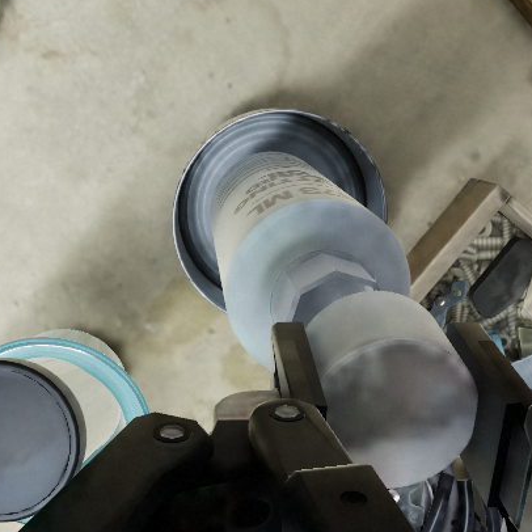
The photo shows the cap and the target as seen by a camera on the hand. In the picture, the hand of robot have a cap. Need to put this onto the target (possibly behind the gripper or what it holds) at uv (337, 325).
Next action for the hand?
Swing the cap's back end 6° up in the image, pivoting on its leading end. Shift the cap 2.7 mm left. Then slide it straight on.
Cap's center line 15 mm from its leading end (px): (382, 392)
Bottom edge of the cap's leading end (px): (362, 426)
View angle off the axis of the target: 20°
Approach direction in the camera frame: [-0.04, -0.36, 0.93]
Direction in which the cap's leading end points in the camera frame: [-0.01, -0.45, 0.89]
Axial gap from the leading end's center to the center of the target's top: 23.1 mm
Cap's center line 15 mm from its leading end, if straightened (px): (385, 386)
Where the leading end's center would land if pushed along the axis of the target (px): (348, 328)
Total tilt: 6°
